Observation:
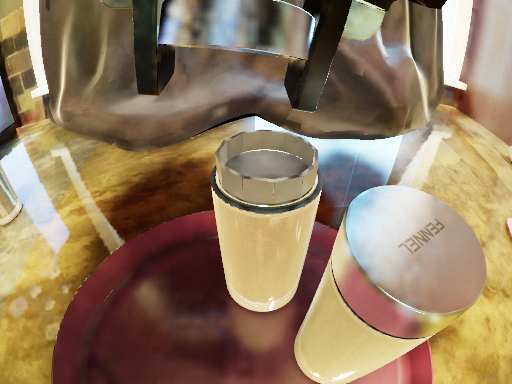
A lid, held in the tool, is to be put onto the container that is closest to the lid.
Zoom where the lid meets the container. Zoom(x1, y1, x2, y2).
zoom(70, 0, 350, 280)
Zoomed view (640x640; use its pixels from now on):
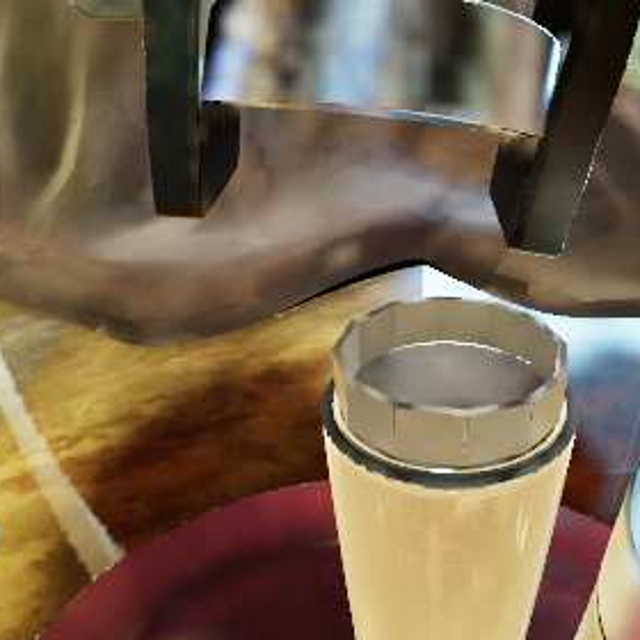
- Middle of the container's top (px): (452, 344)
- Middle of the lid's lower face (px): (372, 113)
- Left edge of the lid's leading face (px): (210, 104)
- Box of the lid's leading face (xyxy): [200, 100, 543, 139]
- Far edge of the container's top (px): (446, 295)
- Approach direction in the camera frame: [0.00, 0.78, 0.63]
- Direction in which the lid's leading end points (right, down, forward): [-0.14, 0.85, 0.51]
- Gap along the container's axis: 36.1 mm
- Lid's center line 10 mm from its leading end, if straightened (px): (371, 38)
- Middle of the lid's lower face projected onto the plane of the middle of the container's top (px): (381, 353)
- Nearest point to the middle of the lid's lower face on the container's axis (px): (458, 110)
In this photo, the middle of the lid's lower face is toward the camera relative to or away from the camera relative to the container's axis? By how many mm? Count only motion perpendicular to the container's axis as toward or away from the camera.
Toward, 2.7 mm
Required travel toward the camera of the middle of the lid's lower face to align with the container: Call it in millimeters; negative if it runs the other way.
-2.7
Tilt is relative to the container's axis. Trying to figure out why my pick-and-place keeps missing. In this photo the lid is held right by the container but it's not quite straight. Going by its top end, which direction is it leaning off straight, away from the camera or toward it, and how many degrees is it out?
Away from the camera, 8°
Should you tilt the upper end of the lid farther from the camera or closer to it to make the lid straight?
closer
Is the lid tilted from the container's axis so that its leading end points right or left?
Left
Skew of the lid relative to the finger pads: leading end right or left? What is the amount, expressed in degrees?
0°
